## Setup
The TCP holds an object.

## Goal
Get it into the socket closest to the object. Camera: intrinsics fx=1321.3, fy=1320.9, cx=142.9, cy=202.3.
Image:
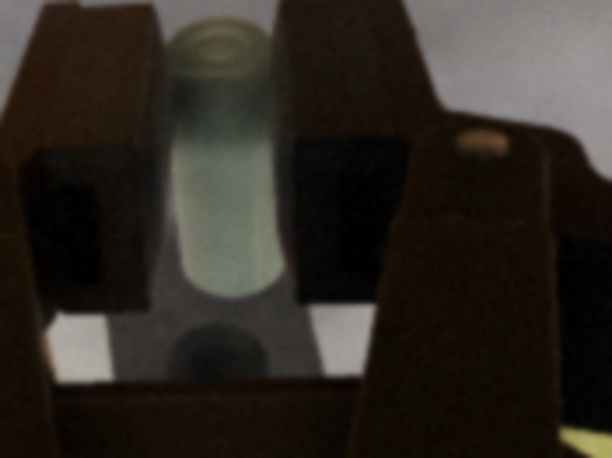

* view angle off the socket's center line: 35°
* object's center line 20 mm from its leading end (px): (226, 158)
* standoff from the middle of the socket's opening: 26.3 mm
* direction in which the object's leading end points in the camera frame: [0.09, 0.74, 0.66]
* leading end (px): (233, 261)
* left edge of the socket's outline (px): (165, 368)
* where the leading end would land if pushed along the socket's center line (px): (239, 362)
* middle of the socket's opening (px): (217, 365)
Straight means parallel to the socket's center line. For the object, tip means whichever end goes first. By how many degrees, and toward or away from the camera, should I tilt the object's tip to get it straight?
7 degrees, away from the camera.
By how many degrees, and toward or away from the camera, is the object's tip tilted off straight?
7 degrees, toward the camera.
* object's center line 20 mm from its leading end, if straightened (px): (227, 169)
